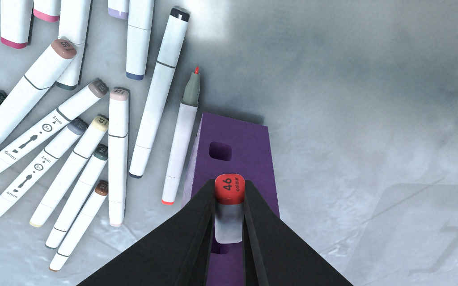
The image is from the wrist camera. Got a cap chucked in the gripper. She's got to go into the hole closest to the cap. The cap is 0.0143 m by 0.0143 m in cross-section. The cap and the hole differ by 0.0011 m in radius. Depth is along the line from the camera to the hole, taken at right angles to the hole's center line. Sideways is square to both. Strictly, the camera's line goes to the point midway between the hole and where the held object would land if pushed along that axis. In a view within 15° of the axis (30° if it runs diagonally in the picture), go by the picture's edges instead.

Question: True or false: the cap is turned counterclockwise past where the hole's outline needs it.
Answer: True

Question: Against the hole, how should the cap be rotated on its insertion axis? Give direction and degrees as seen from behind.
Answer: Clockwise 5°

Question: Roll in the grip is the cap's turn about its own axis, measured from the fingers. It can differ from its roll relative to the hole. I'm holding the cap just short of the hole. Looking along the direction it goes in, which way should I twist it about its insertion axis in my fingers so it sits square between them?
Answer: Clockwise

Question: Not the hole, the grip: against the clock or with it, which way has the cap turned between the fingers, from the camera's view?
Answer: against

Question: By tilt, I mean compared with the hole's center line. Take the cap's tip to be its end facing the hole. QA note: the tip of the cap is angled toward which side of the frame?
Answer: Right

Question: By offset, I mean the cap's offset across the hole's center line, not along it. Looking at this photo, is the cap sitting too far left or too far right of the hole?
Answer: It's sitting too far right.

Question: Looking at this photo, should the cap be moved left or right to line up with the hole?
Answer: It should be moved left.

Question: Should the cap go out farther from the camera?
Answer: No
